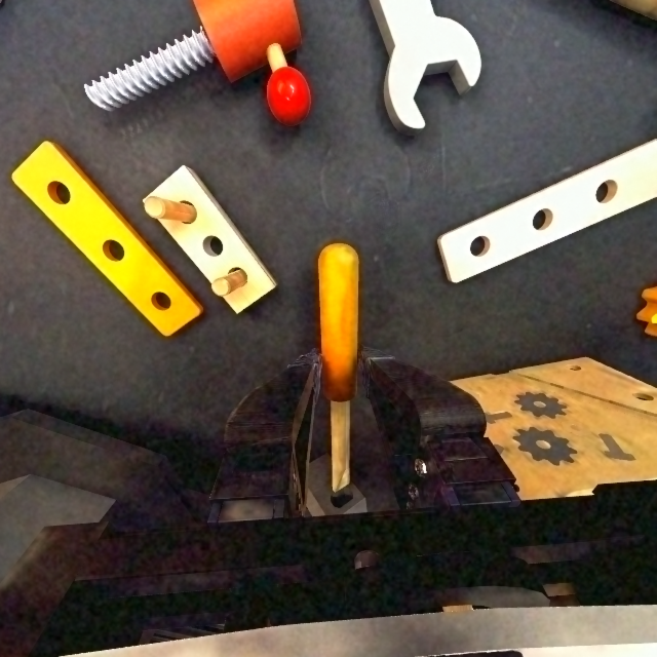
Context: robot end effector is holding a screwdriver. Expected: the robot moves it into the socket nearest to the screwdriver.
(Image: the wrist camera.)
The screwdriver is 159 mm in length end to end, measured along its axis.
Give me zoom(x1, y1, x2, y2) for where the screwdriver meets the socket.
zoom(290, 410, 400, 520)
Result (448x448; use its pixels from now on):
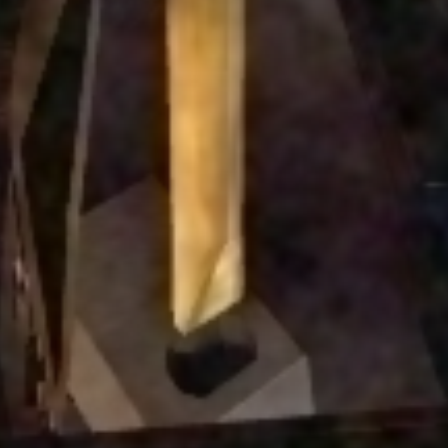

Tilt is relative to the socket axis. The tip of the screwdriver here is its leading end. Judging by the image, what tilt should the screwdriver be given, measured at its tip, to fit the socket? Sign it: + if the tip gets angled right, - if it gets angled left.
6°

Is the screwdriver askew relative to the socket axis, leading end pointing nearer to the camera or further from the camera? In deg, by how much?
Further, 1°

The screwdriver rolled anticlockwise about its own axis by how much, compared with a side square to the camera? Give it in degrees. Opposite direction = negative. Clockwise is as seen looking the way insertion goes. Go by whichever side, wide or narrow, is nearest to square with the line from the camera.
35

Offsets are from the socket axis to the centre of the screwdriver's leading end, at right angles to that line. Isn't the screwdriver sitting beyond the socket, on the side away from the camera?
Yes

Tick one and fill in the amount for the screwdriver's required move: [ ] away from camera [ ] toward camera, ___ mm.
Toward camera, 6.7 mm
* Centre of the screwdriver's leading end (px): (208, 311)
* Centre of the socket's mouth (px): (211, 352)
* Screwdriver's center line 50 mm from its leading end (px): (205, 74)
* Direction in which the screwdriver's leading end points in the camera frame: [0.02, 0.94, 0.35]
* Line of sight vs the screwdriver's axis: 38°

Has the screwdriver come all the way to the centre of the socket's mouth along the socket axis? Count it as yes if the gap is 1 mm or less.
Yes
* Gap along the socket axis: 0.8 mm
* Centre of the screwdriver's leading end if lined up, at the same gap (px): (210, 349)
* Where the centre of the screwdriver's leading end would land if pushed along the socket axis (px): (208, 314)
